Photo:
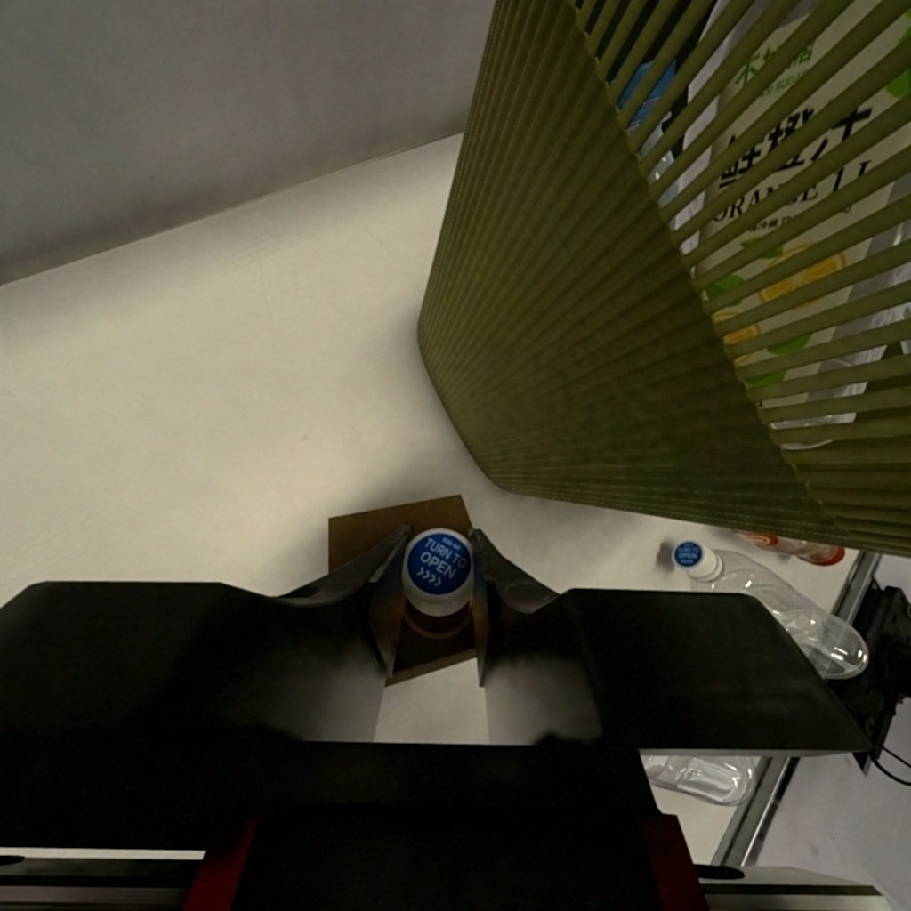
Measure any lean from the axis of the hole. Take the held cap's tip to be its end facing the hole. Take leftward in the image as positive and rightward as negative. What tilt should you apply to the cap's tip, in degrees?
3°
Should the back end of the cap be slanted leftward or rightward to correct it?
It should be slanted rightward.
